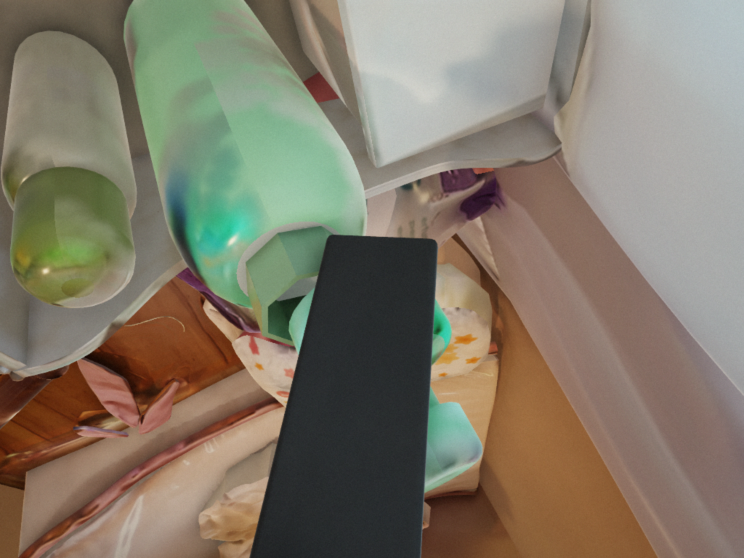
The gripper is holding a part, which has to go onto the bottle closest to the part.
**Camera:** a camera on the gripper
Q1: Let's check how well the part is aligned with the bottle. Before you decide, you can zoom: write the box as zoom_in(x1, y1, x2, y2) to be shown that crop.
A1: zoom_in(100, 118, 540, 558)
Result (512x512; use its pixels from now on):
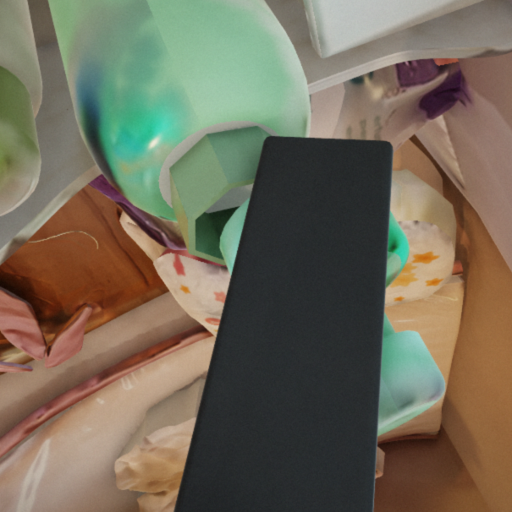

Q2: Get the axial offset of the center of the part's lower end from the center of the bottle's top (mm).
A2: 3.8

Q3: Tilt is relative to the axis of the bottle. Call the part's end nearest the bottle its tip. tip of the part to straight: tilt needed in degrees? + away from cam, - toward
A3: +5°

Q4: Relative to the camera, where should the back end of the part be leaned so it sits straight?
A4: Toward the camera

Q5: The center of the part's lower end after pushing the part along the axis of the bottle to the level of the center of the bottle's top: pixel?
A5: (290, 205)

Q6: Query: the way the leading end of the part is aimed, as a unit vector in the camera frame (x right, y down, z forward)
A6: [-0.41, -0.75, 0.51]

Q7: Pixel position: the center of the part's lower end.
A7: (298, 218)

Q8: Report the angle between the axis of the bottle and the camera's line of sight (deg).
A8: 55

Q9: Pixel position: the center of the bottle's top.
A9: (251, 222)

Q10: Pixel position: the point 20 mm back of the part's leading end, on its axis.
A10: (340, 303)
